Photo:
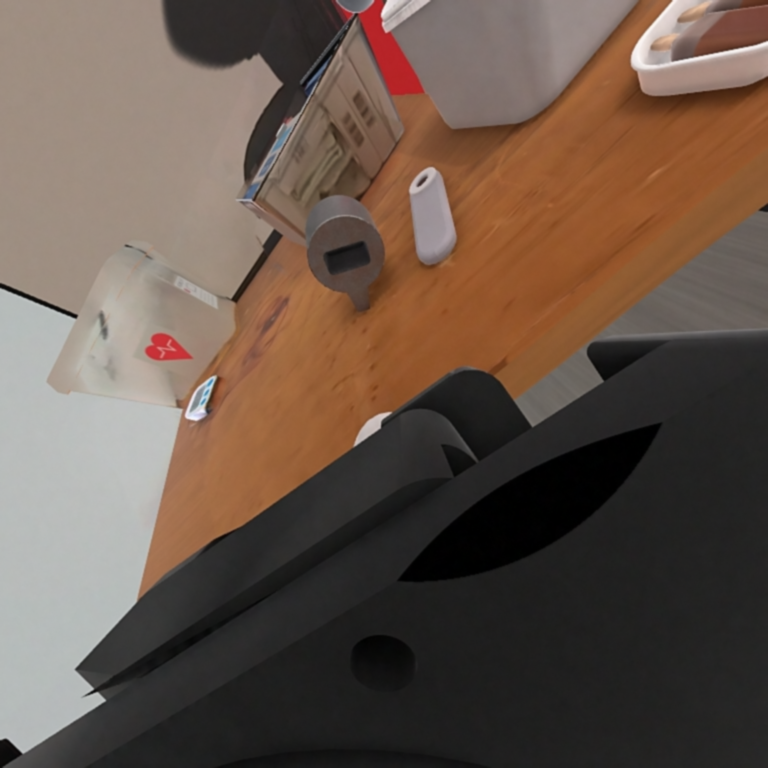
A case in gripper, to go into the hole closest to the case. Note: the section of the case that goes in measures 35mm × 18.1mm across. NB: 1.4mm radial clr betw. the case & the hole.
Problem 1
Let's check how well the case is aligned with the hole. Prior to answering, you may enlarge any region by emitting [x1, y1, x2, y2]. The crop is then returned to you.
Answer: [160, 210, 450, 500]
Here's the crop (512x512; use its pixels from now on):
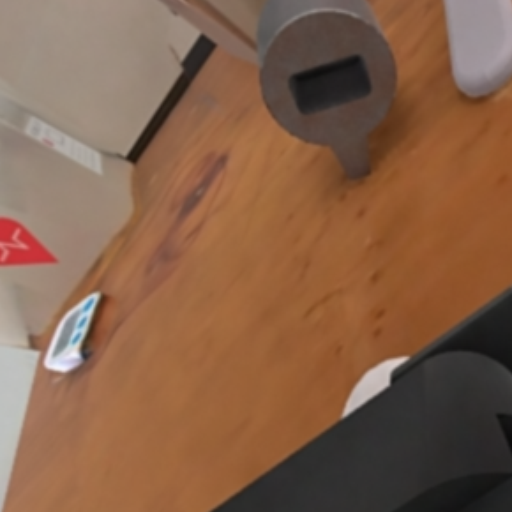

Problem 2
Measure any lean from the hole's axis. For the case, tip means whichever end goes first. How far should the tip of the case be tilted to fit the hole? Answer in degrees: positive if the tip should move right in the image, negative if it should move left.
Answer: +16°

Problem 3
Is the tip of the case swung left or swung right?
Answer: It's swung left.

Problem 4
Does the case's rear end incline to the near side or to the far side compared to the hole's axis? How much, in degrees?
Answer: Far side, 12°

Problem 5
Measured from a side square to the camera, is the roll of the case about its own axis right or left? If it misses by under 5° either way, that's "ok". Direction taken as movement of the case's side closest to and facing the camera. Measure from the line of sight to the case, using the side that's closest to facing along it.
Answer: Right

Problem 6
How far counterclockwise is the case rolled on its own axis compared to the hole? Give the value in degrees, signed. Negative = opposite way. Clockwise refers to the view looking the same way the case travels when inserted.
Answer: -27

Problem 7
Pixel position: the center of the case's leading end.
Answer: (377, 371)

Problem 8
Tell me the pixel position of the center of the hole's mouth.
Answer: (330, 86)

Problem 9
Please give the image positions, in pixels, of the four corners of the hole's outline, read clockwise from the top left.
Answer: (284, 76), (363, 51), (373, 94), (301, 117)

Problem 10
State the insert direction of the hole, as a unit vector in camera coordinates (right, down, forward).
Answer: [-0.21, -0.78, 0.59]

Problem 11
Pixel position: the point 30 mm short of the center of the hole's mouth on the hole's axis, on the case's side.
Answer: (339, 119)

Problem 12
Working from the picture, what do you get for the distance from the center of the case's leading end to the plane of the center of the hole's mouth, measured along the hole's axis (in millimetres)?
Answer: 155.7 mm
